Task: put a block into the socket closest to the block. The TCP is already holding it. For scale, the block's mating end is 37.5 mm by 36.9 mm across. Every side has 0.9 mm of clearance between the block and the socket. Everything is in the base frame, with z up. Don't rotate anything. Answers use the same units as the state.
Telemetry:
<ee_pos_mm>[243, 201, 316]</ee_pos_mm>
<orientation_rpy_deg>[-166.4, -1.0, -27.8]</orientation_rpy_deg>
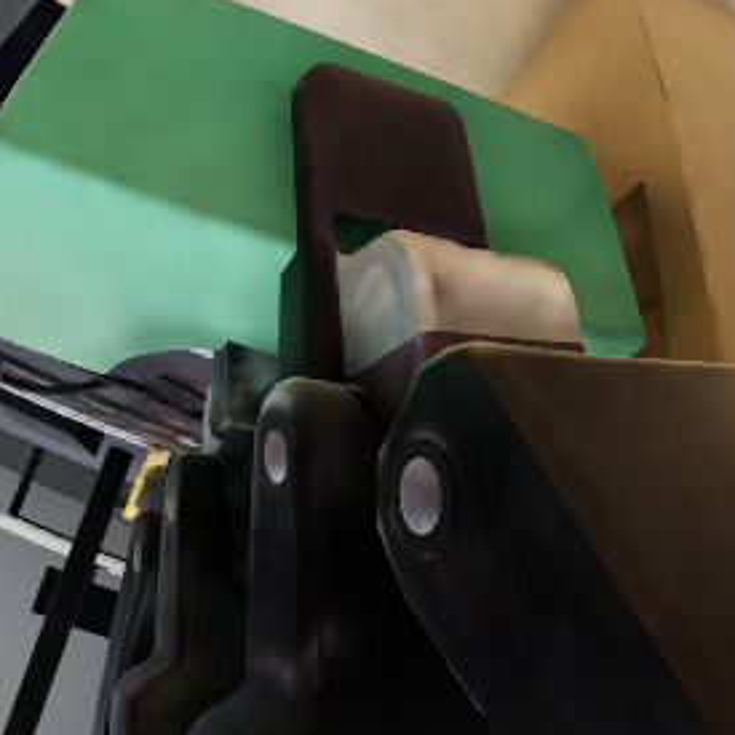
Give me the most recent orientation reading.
[-166.4, -1.0, -27.8]

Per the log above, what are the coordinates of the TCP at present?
[243, 201, 316]
